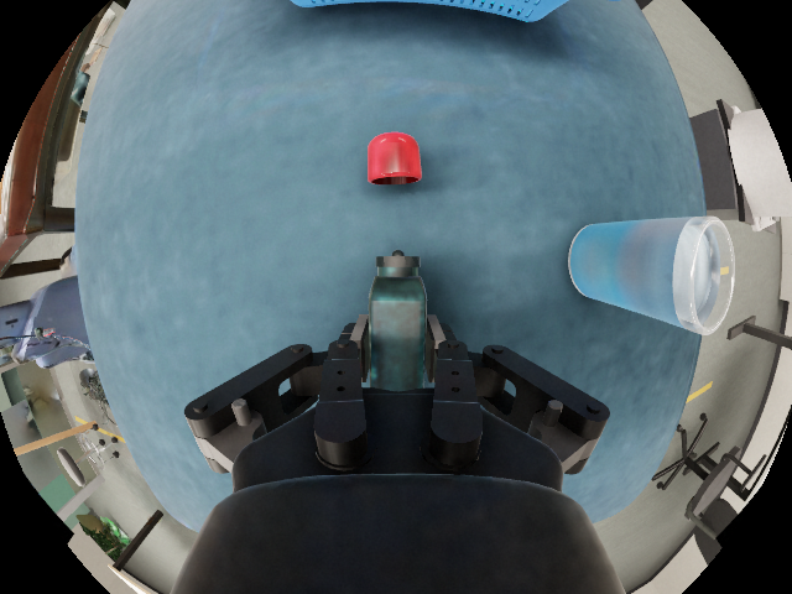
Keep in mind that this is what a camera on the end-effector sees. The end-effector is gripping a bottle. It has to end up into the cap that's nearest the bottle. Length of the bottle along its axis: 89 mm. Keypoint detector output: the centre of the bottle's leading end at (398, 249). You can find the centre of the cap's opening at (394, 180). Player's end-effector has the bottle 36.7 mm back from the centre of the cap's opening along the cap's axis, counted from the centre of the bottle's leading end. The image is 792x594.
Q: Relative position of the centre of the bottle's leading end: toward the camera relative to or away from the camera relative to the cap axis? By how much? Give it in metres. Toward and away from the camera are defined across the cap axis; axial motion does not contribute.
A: Unclear from this view: probably between 0.016 m toward and 0.000 m. A closer look or another angle would help.
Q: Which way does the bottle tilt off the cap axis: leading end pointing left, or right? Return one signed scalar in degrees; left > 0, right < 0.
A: -3
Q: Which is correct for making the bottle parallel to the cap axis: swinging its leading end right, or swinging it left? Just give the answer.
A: left
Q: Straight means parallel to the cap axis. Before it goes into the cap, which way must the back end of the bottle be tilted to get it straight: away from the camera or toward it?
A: The back end must be tilted 7° away from the camera.
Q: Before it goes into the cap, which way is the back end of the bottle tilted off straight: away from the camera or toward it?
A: The back end is tilted 7° toward the camera.
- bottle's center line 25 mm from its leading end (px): (397, 297)
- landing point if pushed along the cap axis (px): (394, 179)
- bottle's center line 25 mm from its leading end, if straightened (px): (400, 296)
